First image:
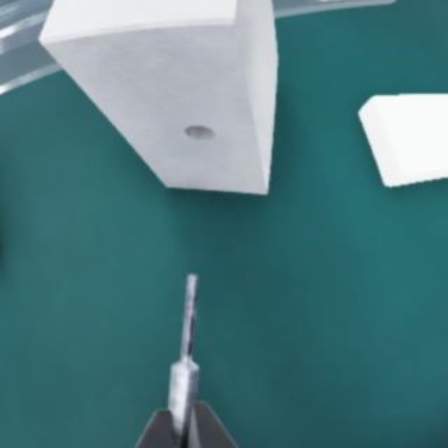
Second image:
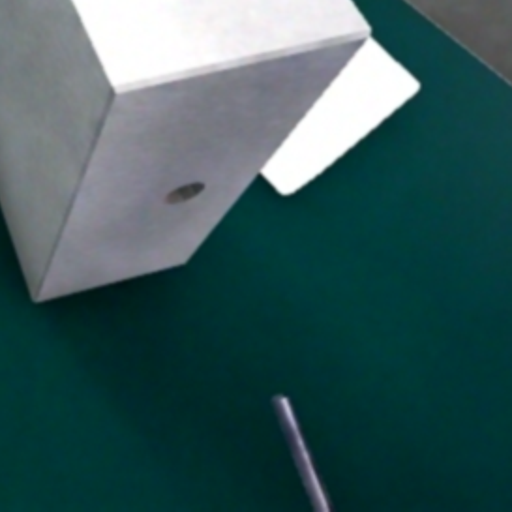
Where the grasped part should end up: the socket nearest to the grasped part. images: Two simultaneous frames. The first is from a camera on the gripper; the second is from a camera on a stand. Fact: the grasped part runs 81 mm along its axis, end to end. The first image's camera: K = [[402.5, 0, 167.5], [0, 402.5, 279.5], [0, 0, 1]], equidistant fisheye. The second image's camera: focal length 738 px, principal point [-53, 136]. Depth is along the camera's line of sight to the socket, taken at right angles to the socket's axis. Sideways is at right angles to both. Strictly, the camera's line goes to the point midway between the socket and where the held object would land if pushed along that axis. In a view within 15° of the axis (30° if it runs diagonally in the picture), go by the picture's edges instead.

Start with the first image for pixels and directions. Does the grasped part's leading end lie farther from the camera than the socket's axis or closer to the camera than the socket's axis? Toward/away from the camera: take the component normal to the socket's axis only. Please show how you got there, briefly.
The first image: leading end at [193, 274], socket at [200, 133]
The second image: leading end at [278, 395], socket at [183, 193]
Let g be the gap along the axis, d the offset away from the first image's camera, and s the offset to the right in the first image
s ≈ 2.9 mm
In the first image it looks 27.2 mm out along the axis: 0.89 g + 0.45 d - 0.01 s = 27.2
In the second image it looks -0.3 mm across the axis (right is positive): -0.66 d + 0.75 s = -0.3
Solving: g = 28.7 mm, d = 3.7 mm
=> Farther

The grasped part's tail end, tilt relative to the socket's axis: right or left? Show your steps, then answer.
Leading end at [193, 274]
30 mm back along its center line: [180, 414]
If it were straight, that would be at [169, 422]
The difference has a component of 10.2 px right
At about 4.85 px/mm, that's 10.2 / 4.85 = 2.1 mm
Its tail end leans asin(2.1 / 30) = 4° that way, so its leading end points left
=> Right

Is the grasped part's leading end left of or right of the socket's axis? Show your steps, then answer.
Leading end at [193, 274], socket at [200, 133]
Gap along the axis ≈ 28.6 mm
Pushed straight in, it lands at [212, 142]
Its miss has a component of 13.8 px right
Scale that way ≈ 4.78 px/mm
Offset = 13.8 / 4.78 = 2.9 mm
=> Right

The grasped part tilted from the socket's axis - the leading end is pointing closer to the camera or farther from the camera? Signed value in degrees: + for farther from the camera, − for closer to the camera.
-11
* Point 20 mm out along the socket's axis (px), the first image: [185, 225]
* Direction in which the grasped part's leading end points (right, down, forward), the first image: [0.08, -0.99, -0.09]
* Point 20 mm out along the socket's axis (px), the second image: [247, 326]
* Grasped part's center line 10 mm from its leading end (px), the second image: [310, 475]
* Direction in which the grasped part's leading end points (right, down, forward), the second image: [-0.27, -0.91, 0.30]
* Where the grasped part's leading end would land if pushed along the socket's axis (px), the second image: [186, 203]
